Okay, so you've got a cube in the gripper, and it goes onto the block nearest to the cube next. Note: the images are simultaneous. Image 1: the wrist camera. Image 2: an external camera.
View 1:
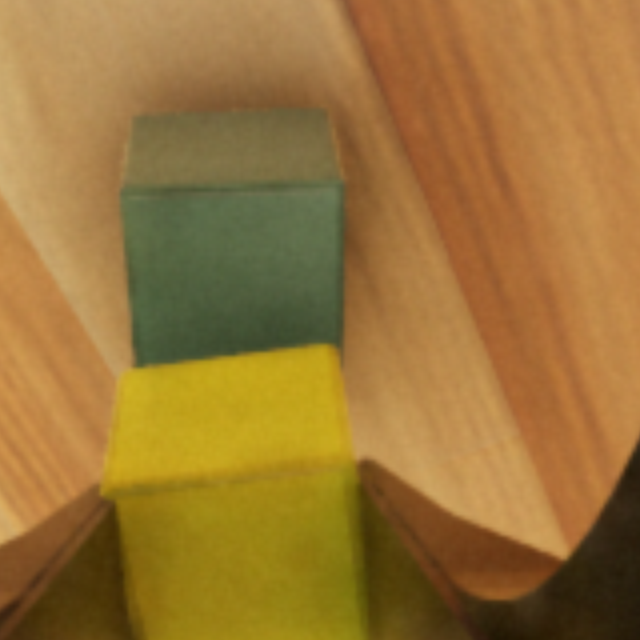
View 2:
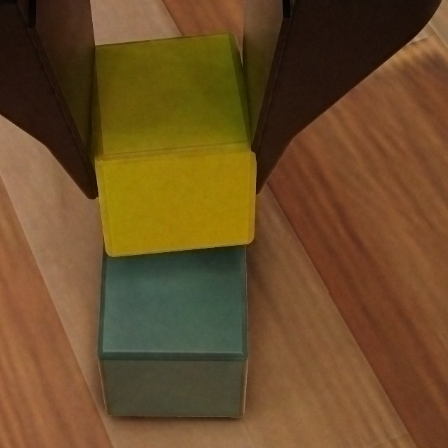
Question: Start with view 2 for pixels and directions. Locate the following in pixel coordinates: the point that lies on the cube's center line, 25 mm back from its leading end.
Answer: (168, 107)
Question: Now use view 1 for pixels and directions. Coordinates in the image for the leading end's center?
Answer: (242, 450)
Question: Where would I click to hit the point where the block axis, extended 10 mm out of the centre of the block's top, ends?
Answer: (240, 420)
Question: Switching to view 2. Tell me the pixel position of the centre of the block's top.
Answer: (173, 229)
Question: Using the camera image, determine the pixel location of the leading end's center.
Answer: (172, 194)
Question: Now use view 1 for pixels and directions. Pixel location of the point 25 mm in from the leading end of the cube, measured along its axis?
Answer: (244, 561)
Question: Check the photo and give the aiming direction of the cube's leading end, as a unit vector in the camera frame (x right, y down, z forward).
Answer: [-0.01, -0.49, 0.87]
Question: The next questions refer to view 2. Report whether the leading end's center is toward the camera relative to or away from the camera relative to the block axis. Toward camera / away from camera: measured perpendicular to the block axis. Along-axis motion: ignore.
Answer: toward
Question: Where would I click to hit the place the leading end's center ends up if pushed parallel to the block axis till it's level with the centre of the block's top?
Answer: (174, 235)
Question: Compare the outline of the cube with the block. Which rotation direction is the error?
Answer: Counterclockwise
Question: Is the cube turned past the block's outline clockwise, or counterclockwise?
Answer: counterclockwise
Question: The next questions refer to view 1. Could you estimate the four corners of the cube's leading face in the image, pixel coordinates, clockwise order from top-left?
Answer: (117, 367), (336, 338), (358, 528), (157, 552)
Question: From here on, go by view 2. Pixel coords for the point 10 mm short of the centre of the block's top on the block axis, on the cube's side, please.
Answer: (172, 201)
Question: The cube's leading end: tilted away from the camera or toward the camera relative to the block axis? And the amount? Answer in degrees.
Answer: toward, 4.0°
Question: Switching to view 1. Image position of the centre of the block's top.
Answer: (239, 381)
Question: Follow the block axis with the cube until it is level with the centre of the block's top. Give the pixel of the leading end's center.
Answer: (240, 390)
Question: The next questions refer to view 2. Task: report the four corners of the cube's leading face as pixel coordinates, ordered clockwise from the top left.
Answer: (97, 145), (234, 132), (254, 246), (106, 260)
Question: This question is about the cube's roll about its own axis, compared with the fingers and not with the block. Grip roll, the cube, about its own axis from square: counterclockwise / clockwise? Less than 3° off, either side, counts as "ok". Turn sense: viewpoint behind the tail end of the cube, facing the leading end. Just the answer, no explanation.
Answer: counterclockwise
